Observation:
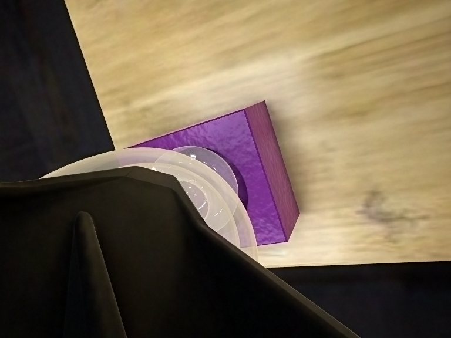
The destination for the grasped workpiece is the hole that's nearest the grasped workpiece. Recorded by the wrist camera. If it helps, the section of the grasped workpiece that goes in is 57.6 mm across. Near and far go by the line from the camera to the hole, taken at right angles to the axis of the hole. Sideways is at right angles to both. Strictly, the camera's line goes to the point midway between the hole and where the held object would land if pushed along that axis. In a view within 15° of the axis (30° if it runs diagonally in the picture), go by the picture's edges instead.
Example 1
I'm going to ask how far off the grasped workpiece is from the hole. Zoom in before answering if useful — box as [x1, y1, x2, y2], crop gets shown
[110, 50, 310, 250]
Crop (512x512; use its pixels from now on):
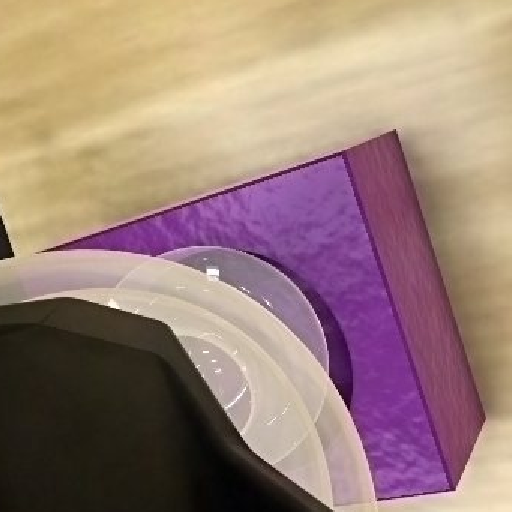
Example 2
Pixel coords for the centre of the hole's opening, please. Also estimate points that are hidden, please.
[238, 365]
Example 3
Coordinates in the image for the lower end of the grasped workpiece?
[210, 362]
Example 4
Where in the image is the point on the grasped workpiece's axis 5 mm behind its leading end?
[206, 369]
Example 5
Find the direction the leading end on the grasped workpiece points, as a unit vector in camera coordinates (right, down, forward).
[0.11, -0.23, 0.97]
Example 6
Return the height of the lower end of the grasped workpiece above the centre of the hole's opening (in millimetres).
8 mm
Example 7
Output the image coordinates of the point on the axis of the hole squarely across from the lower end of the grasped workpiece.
[223, 378]
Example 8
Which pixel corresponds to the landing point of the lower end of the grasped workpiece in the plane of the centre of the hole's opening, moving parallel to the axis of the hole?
[226, 350]
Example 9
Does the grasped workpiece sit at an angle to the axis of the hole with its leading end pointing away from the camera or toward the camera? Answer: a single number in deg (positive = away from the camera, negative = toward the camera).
14.4
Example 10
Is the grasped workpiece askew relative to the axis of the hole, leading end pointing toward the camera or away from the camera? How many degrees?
away, 14.4°
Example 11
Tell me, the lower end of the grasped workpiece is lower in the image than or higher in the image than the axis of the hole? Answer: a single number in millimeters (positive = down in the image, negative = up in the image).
-5
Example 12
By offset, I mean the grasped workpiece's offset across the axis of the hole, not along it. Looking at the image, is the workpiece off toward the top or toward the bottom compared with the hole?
It's off toward the top of the image.
